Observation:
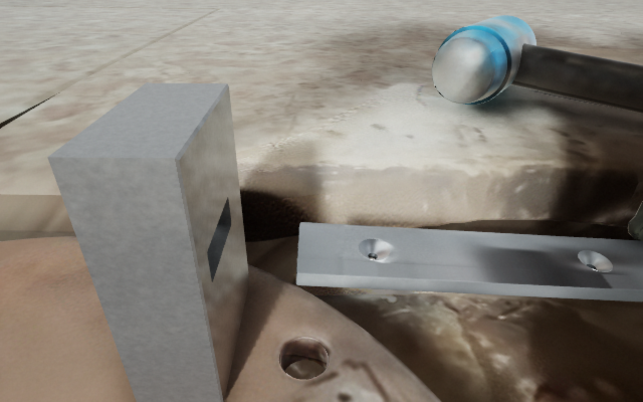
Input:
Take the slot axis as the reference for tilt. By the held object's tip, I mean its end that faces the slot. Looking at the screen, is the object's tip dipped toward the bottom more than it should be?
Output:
No

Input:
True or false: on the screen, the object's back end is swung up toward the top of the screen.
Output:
False

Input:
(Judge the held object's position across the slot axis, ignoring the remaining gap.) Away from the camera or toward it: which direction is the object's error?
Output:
Away from the camera.

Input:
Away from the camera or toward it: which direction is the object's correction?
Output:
Toward the camera.

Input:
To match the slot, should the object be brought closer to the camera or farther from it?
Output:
Closer

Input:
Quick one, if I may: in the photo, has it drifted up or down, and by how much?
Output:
Down, 4.1 mm

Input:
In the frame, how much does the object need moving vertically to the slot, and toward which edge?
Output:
4.1 mm, toward the top edge

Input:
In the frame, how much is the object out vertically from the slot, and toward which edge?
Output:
4.1 mm, toward the bottom edge

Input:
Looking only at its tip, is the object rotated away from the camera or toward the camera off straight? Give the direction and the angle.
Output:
Toward the camera, 2°

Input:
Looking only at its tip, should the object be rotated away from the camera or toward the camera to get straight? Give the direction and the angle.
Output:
Away from the camera, 2°

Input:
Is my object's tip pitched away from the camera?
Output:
No.
